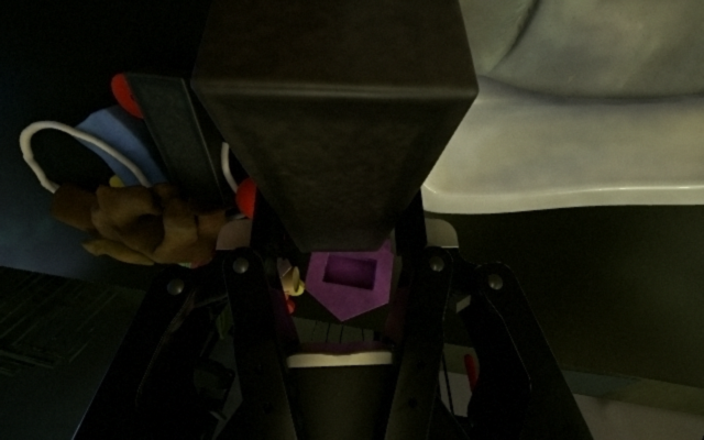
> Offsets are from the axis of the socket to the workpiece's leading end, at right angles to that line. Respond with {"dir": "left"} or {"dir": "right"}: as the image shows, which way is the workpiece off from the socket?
{"dir": "left"}
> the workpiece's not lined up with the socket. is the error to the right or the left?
to the left
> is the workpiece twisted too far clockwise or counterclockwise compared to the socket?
counterclockwise
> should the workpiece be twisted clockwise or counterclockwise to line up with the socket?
clockwise
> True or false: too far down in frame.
False
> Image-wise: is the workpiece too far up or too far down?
Too far up
